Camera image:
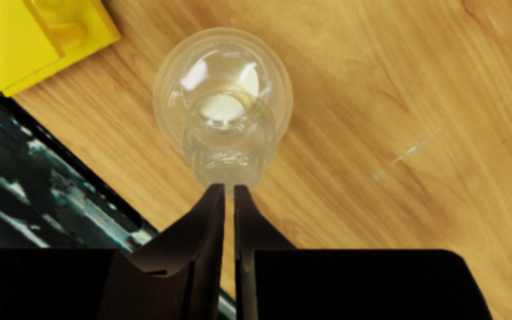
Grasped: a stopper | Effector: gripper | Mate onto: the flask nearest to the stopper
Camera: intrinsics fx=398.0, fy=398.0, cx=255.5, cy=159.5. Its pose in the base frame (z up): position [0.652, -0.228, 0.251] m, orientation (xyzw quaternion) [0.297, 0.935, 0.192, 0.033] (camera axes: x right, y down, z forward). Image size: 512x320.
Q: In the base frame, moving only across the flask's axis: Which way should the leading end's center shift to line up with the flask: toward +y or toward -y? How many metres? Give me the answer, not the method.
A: -y, 0.0011 m
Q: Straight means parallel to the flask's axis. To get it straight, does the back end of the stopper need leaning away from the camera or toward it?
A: Toward the camera
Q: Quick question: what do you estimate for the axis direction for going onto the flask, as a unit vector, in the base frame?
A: [0.00, 0.00, -1.00]
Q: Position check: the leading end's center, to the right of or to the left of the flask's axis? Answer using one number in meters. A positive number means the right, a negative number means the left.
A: 0.0039
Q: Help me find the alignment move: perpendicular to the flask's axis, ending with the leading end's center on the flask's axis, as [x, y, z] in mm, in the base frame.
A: [4.1, -1.1, 0.0]
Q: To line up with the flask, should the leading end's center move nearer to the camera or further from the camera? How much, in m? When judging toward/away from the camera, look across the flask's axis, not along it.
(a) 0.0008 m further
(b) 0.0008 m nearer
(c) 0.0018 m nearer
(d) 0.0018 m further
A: d
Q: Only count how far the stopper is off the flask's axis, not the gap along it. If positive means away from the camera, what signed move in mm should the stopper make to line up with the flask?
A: +1.8 mm
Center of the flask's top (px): (222,119)
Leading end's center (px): (230,127)
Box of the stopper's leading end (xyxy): [183, 88, 276, 160]
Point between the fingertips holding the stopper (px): (230,180)
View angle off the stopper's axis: 39 degrees
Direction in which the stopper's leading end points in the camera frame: [-0.02, -0.69, 0.72]
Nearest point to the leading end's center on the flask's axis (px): (221,130)
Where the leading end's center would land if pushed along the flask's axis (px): (230,116)
